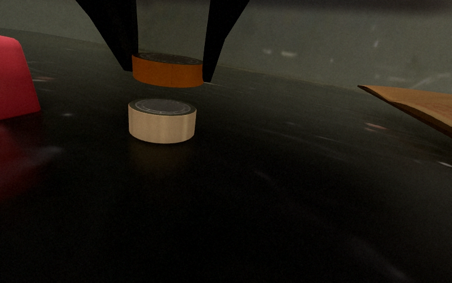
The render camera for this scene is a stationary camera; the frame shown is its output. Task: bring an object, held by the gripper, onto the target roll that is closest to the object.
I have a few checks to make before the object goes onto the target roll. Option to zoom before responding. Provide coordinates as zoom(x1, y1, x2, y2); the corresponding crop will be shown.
zoom(130, 10, 270, 150)
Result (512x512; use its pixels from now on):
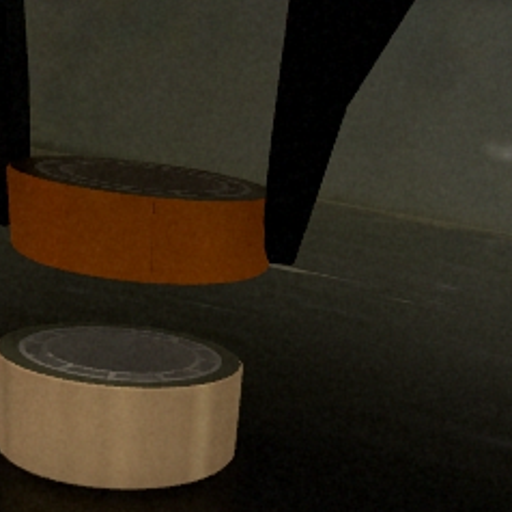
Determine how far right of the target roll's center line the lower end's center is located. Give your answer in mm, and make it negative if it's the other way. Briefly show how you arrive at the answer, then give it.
Lower end at (145, 252), target roll at (123, 351)
Gap along the axis ≈ 17.1 mm
Pushed straight on, it lands at (141, 349)
Its miss has a component of 17.3 px right
Scale that way ≈ 5.81 px/mm
Offset = 17.3 / 5.81 = 3.0 mm
Answer: 3.0
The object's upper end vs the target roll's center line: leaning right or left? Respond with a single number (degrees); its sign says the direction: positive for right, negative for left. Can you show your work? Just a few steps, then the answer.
Lower end at (145, 252)
10 mm back along its center line: (146, 190)
If it were straight, that would be at (148, 190)
The difference has a component of 1.8 px left
At about 6.23 px/mm, that's 1.8 / 6.23 = 0.3 mm
Its upper end leans asin(0.3 / 10) = 2° that way, so its lower end points right
Answer: -2
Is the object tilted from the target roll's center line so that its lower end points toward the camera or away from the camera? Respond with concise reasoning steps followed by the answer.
If it were straight, the object would be seen about 82° from end-on
It's seen about 78° from end-on
Its upper end leans 82 - 78 = 4° toward the camera, so its lower end points away from the camera
Answer: away
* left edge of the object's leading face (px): (12, 240)
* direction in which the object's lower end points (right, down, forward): [-0.14, 0.88, 0.45]
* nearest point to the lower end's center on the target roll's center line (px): (127, 252)
